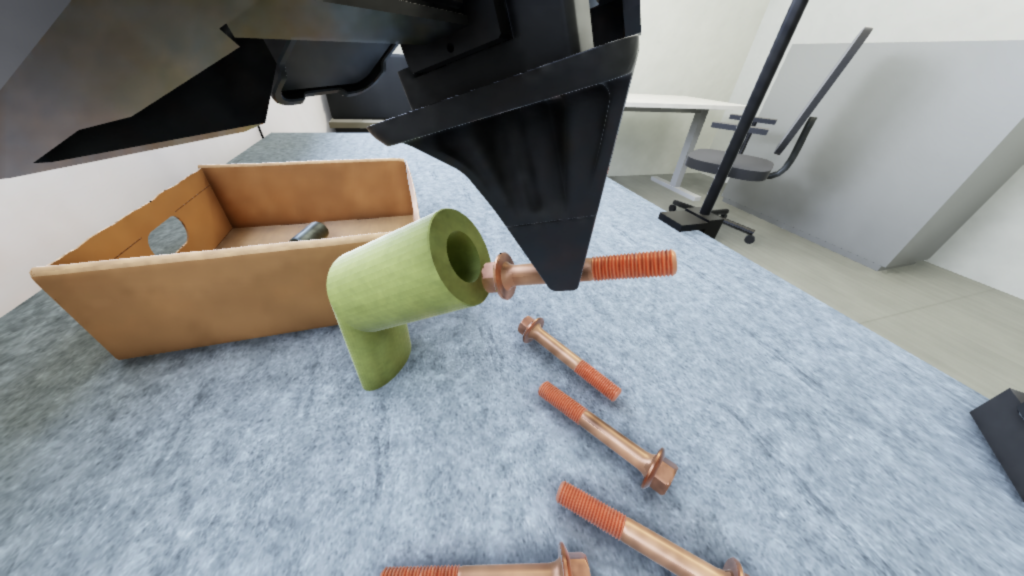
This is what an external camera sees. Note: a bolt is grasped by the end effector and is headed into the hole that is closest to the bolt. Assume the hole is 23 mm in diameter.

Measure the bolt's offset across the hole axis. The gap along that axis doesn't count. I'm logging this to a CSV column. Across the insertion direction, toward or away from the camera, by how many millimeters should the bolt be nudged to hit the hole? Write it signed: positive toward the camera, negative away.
6.4
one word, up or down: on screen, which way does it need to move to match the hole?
up
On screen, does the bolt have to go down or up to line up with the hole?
Up
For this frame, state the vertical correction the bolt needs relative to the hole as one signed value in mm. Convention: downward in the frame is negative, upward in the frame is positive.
+11.9 mm
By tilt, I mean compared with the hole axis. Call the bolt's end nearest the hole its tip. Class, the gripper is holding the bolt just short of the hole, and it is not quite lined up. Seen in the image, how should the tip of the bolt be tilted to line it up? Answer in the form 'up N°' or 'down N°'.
down 10.7°
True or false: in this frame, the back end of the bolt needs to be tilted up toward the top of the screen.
True
